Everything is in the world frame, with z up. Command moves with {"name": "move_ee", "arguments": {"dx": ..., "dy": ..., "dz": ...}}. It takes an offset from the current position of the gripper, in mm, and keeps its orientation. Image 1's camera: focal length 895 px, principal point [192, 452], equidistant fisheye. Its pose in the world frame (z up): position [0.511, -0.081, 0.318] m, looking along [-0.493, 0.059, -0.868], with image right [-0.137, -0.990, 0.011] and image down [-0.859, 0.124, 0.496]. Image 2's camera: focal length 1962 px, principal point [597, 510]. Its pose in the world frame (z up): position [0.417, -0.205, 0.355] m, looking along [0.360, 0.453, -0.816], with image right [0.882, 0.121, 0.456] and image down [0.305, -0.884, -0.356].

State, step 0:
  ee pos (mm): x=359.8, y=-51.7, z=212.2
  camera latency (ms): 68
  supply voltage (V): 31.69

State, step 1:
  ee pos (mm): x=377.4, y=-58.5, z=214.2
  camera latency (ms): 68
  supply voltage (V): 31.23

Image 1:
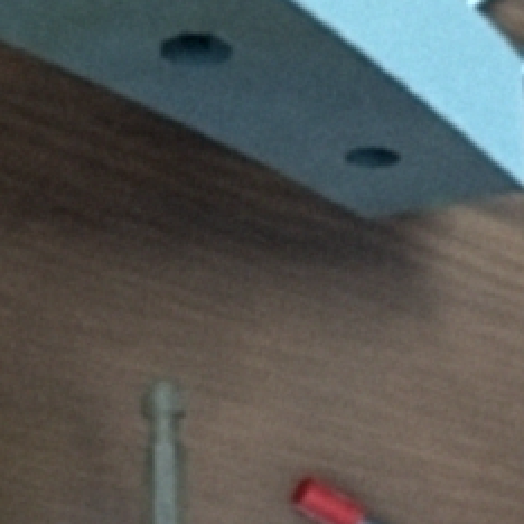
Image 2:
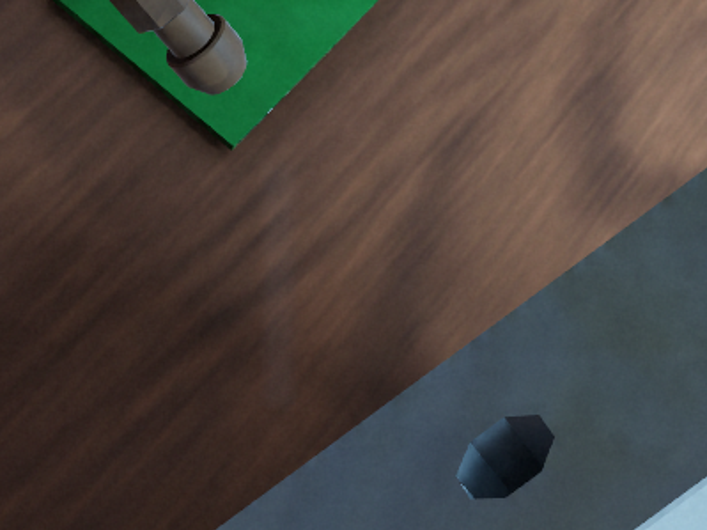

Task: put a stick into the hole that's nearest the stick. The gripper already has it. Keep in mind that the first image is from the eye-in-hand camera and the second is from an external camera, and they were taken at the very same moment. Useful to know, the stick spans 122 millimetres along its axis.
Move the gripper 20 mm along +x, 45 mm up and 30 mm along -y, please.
{"name": "move_ee", "arguments": {"dx": 20.0, "dy": -30.0, "dz": 45.0}}
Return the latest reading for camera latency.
68 ms
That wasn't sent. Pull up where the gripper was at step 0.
x=359.8, y=-51.7, z=212.2
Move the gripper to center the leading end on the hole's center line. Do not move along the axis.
{"name": "move_ee", "arguments": {"dx": -0.4, "dy": -2.9, "dz": 0.3}}
